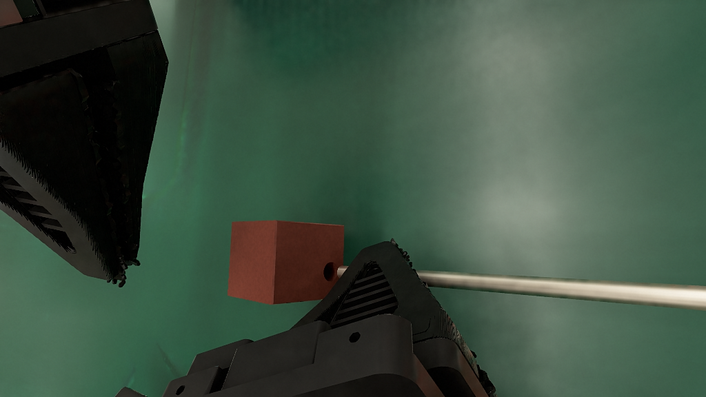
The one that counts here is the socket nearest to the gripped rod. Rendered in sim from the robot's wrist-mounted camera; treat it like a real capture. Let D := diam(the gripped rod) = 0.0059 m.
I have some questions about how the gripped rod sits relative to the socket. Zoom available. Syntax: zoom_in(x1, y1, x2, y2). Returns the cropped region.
zoom_in(290, 210, 390, 310)
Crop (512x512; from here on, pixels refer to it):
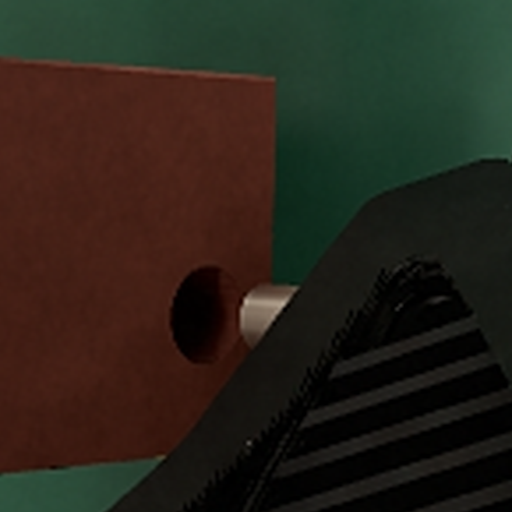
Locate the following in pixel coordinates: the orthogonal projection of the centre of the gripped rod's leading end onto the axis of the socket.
(244, 318)
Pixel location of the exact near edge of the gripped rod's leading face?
(234, 315)
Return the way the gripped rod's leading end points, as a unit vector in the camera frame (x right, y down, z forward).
[-0.73, 0.07, 0.68]
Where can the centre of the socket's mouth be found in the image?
(207, 315)
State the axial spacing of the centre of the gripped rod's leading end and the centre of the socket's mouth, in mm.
4.8
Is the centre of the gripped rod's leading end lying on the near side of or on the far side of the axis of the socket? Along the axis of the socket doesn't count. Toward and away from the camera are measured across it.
Far side
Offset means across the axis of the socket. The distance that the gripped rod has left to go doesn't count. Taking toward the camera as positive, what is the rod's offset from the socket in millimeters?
-1.7 mm
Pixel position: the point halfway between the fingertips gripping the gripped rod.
(466, 214)
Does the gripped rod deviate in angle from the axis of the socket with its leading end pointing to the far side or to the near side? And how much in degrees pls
1 degree to the near side
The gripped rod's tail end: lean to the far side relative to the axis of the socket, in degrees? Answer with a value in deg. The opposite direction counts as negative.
1
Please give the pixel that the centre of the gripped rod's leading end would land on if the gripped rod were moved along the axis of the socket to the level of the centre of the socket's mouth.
(221, 314)
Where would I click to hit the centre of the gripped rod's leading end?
(258, 318)
